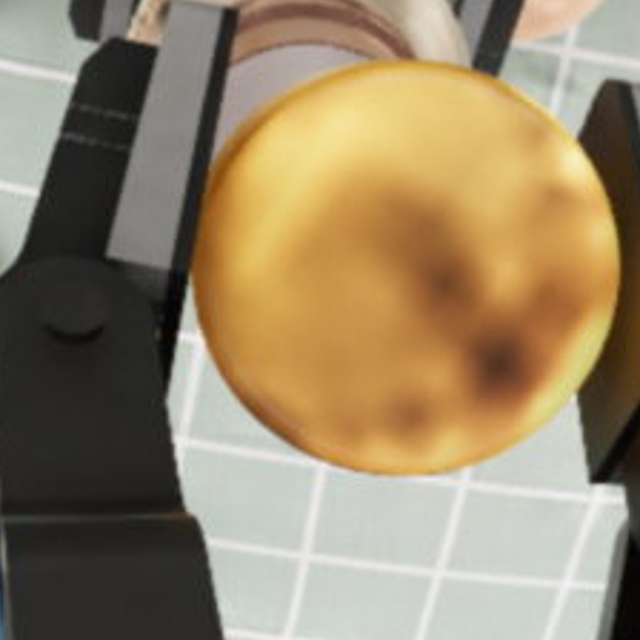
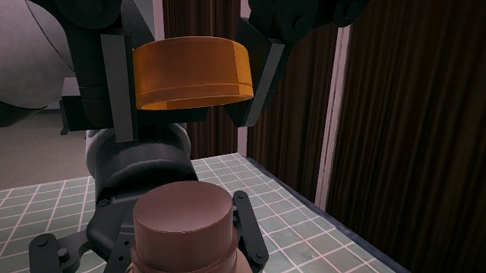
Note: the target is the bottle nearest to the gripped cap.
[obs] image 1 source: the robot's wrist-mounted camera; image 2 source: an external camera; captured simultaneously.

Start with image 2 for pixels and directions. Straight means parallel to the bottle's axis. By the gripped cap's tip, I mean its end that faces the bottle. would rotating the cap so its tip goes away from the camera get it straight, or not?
yes

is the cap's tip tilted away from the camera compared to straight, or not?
no

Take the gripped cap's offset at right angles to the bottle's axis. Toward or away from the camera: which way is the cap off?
Away from the camera

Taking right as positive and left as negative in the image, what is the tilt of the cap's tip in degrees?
5°

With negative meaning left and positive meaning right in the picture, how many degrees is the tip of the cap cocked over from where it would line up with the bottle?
5°

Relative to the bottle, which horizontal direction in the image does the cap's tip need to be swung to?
Left

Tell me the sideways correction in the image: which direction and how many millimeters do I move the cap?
Left, 5 mm
